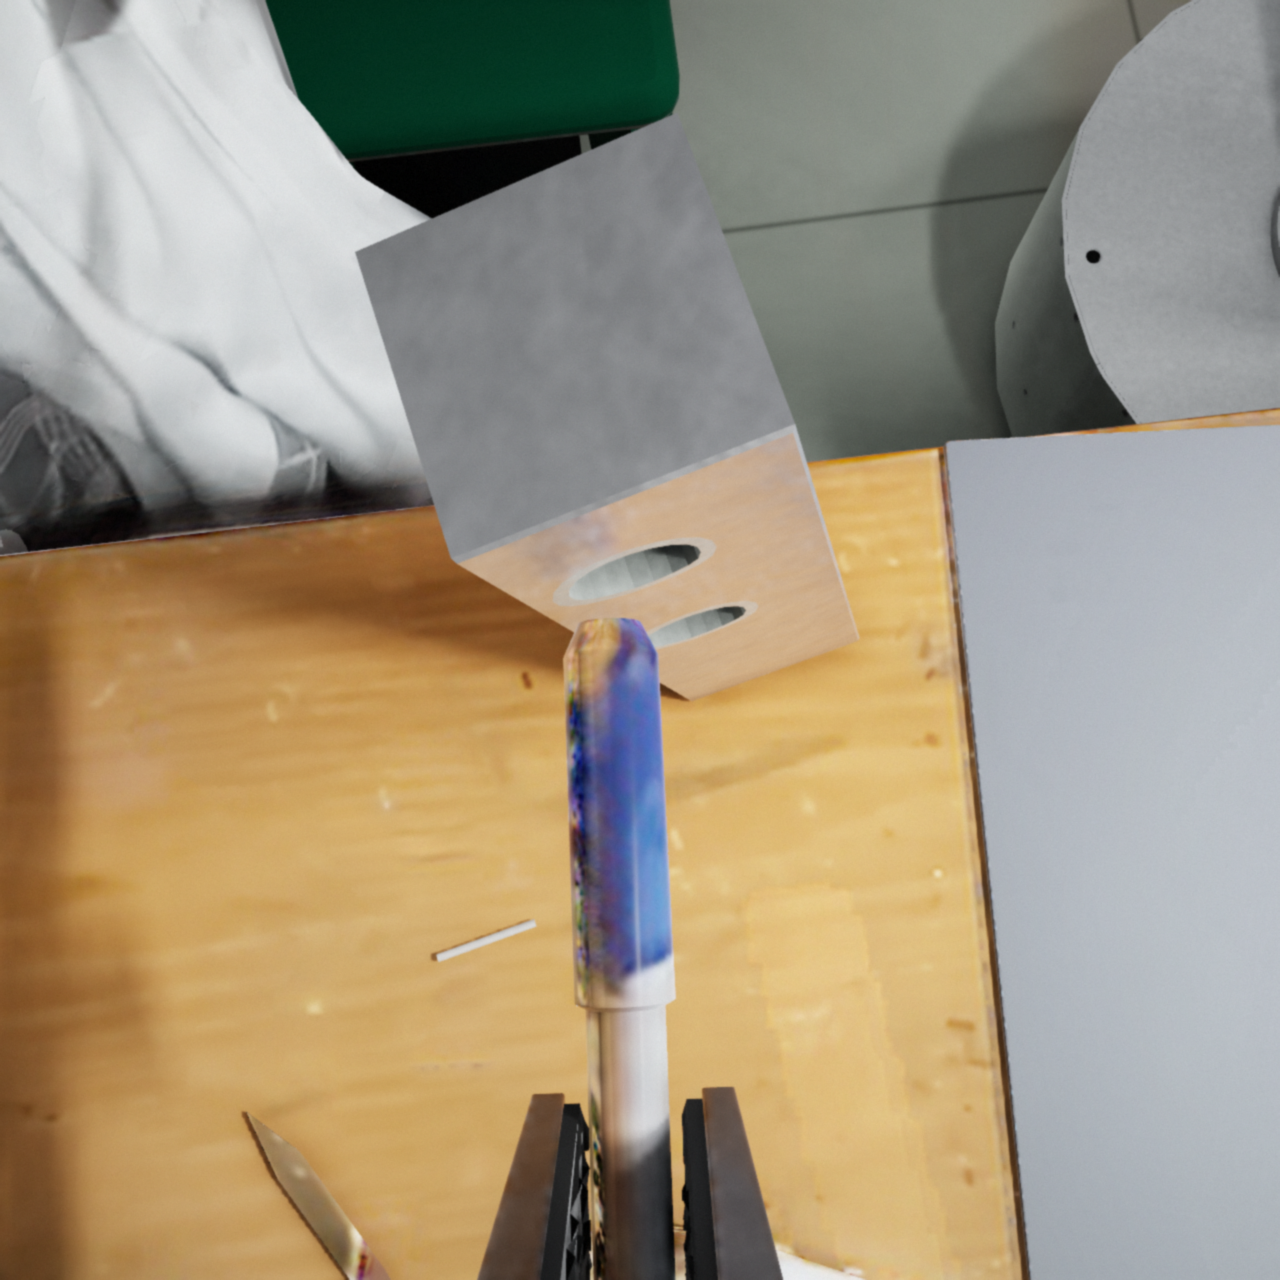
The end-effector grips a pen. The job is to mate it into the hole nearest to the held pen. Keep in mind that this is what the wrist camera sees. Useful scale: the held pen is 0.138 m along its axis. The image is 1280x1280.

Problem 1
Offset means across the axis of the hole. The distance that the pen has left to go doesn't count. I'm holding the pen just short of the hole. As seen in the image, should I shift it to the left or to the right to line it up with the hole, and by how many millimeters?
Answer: To the right, 5.1 mm
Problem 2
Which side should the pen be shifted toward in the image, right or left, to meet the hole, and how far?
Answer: Right, 5.1 mm
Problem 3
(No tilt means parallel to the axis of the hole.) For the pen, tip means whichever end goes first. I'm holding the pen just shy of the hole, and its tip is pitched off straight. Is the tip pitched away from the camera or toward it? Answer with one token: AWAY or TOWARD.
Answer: TOWARD
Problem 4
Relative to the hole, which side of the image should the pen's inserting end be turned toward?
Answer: Left
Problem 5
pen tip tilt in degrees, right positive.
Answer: 16
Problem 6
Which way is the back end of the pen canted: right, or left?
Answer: It's canted left.
